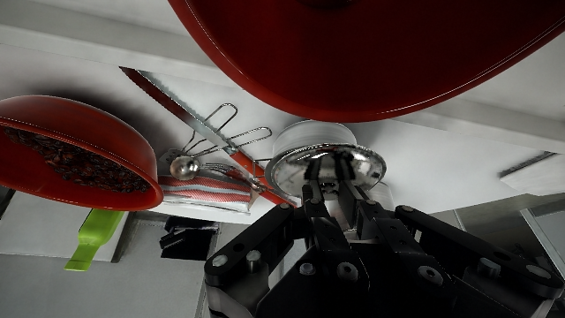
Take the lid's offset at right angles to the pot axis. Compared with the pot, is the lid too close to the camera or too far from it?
Too close

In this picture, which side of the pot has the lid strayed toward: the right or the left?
It has strayed toward the right.

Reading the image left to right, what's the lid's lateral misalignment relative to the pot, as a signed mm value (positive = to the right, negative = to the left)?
+9.8 mm

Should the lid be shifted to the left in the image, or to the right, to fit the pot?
It should be shifted to the left.
